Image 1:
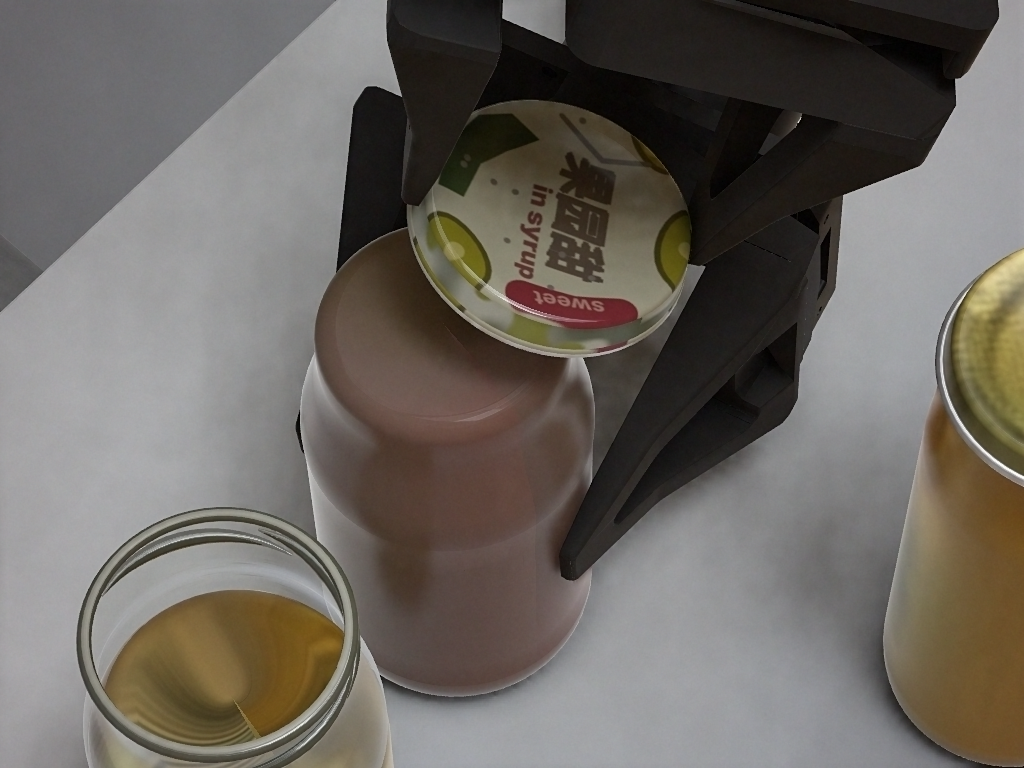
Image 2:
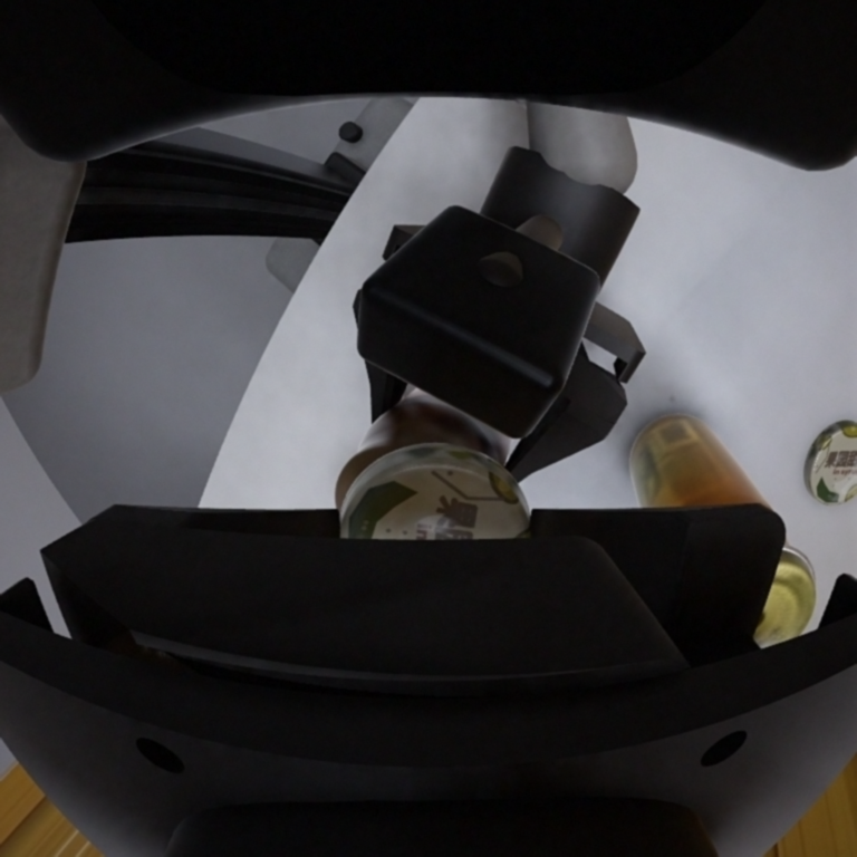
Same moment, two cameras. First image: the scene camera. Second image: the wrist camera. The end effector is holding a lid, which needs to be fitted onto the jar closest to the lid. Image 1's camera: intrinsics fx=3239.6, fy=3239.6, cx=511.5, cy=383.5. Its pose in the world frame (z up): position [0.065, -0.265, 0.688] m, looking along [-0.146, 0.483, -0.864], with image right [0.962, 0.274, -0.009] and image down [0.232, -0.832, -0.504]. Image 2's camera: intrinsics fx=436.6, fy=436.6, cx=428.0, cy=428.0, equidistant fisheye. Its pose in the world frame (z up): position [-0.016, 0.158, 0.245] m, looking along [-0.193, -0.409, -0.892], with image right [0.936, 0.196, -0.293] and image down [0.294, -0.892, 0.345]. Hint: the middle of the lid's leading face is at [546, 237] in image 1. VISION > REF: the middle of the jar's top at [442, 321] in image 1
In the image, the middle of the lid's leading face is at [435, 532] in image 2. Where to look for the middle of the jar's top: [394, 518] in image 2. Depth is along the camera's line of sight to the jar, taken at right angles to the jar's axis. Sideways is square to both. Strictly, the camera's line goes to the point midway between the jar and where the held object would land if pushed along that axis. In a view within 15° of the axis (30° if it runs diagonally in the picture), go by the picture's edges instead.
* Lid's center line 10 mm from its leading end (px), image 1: [560, 208]
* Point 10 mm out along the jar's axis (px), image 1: [441, 296]
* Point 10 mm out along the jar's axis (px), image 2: [384, 532]
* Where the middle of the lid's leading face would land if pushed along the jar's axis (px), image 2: [450, 503]
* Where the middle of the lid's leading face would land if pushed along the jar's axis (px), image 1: [546, 286]

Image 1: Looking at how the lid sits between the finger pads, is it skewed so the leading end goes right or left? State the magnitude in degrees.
0 deg

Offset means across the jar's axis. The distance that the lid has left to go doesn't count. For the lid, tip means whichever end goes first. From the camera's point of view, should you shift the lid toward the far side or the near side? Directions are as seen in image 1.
The near side

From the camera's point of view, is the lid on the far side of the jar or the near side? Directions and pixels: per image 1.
The far side

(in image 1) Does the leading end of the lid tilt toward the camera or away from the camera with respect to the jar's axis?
Toward

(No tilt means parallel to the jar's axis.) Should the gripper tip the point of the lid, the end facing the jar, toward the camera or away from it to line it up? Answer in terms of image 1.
Away from it

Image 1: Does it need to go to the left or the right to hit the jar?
left

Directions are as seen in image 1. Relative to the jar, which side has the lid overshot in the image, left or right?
Right
